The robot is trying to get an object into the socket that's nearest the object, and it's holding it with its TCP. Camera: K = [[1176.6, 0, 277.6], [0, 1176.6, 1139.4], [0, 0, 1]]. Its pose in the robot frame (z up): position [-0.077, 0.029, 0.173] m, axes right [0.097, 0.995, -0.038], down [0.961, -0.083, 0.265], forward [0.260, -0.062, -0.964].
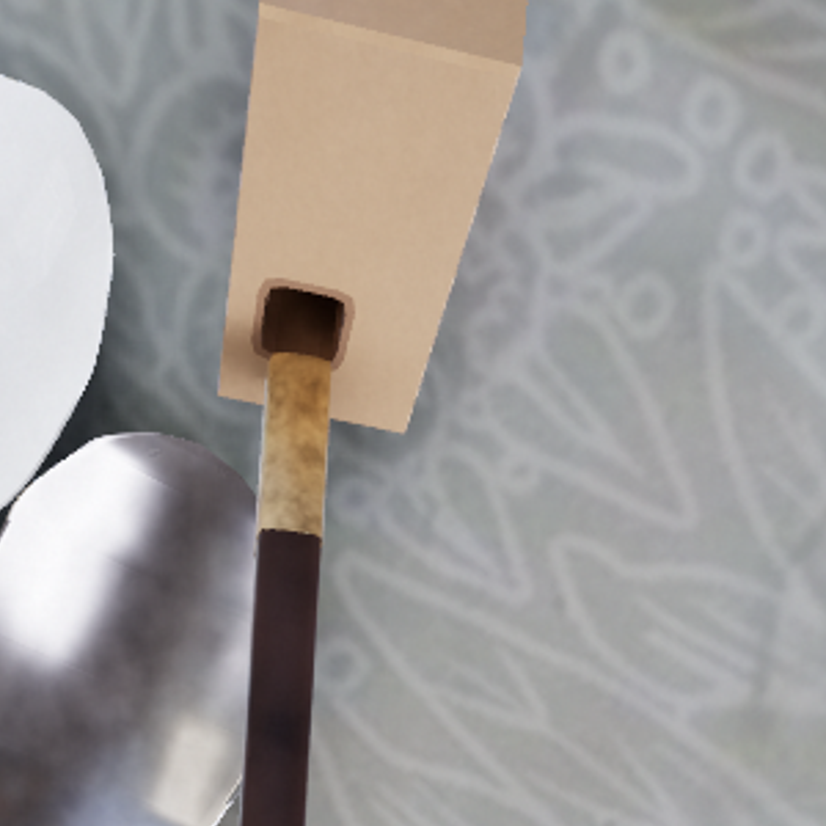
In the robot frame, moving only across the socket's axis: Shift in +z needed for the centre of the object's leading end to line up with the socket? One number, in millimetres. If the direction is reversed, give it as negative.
+4
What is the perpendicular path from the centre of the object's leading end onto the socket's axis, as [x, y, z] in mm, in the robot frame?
[-1.8, 0.5, 3.8]
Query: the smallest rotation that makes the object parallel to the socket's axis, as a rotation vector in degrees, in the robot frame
[1, -1, -3]
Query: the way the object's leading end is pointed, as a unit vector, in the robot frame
[-0.89, 0.12, -0.43]
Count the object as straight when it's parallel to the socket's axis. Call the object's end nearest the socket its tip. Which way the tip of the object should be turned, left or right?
It should be turned to the right.
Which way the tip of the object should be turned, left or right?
It should be turned to the right.
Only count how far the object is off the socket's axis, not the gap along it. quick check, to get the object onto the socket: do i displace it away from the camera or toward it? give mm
toward the camera, 4 mm
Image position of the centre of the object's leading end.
[298, 373]
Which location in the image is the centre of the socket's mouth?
[302, 326]
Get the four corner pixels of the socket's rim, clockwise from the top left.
[267, 282], [349, 300], [334, 367], [257, 351]
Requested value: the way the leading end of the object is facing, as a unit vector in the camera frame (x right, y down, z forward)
[0.05, -0.98, 0.18]
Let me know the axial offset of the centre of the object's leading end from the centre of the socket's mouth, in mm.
2
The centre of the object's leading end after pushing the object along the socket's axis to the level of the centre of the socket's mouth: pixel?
[299, 359]
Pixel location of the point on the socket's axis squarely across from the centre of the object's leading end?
[300, 341]
